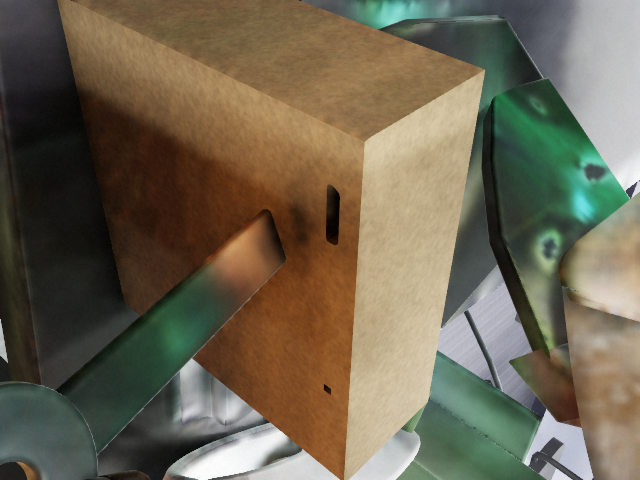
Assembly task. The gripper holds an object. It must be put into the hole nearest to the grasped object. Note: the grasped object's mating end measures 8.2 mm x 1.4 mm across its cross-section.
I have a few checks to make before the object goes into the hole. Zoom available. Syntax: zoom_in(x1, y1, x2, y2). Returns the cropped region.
zoom_in(20, 80, 390, 450)
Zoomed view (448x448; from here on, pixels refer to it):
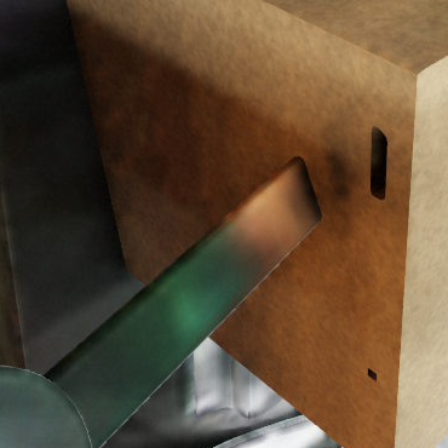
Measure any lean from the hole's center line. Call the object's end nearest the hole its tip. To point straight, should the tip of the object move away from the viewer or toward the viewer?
toward
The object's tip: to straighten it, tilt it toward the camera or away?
Toward, by 12°.
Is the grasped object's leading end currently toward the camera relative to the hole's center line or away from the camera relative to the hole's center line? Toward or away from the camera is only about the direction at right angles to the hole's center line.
away
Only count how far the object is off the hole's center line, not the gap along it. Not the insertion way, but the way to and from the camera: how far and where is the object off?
8.5 mm too far from the camera
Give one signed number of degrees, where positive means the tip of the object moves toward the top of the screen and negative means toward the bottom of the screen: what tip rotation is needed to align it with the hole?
-9
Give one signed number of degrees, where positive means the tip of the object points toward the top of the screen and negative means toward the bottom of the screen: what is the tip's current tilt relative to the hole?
9
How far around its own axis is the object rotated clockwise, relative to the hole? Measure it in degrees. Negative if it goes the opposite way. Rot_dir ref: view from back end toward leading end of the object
-22
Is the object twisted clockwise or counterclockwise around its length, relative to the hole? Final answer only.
counterclockwise
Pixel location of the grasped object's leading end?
(312, 186)
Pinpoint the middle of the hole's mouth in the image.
(378, 164)
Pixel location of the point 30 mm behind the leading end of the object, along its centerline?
(125, 368)
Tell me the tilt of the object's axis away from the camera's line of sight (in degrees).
46°
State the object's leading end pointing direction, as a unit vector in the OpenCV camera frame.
[0.47, -0.51, 0.72]
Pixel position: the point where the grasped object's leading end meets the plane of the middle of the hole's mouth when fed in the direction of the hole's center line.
(329, 174)
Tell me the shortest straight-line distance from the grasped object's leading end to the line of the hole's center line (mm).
8.7 mm
